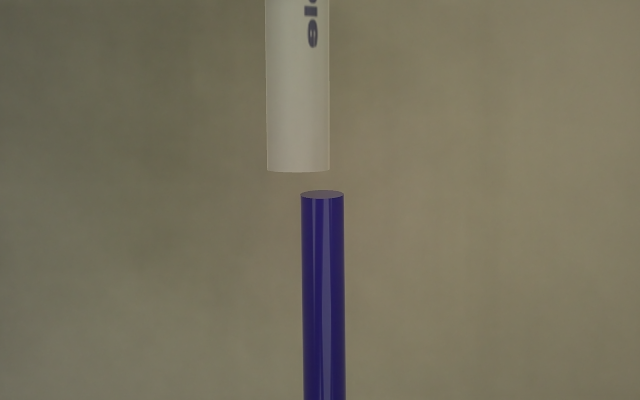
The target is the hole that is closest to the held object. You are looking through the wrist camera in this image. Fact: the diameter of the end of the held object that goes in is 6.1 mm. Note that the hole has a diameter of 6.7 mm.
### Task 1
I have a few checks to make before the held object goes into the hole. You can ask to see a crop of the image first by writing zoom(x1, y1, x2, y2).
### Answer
zoom(200, 120, 480, 400)
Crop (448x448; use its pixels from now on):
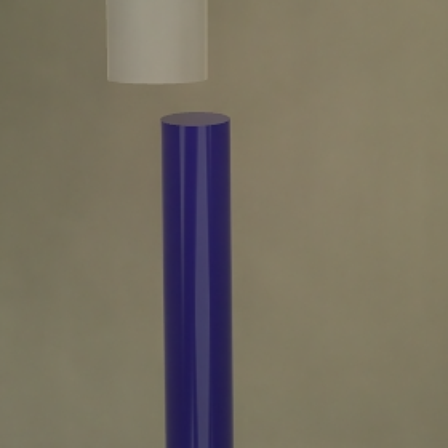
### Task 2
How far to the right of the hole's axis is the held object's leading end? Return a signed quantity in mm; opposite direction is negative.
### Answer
3.2
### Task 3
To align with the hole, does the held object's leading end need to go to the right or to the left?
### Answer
Left
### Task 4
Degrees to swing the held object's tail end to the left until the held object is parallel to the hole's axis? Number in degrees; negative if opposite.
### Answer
1
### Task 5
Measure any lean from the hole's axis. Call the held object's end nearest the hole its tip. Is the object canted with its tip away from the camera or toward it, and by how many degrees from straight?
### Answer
Tip toward the camera, 4°
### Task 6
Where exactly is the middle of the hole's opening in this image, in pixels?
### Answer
(157, 79)
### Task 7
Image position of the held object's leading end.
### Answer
(195, 118)
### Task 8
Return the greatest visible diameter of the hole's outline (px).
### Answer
83 px
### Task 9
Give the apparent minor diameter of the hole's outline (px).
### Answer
7 px
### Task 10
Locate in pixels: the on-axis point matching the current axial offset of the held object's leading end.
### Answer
(157, 123)
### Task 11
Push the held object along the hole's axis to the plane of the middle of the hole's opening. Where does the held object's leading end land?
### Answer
(195, 75)
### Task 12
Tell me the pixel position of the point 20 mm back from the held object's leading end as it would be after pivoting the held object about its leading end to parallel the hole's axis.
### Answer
(195, 343)
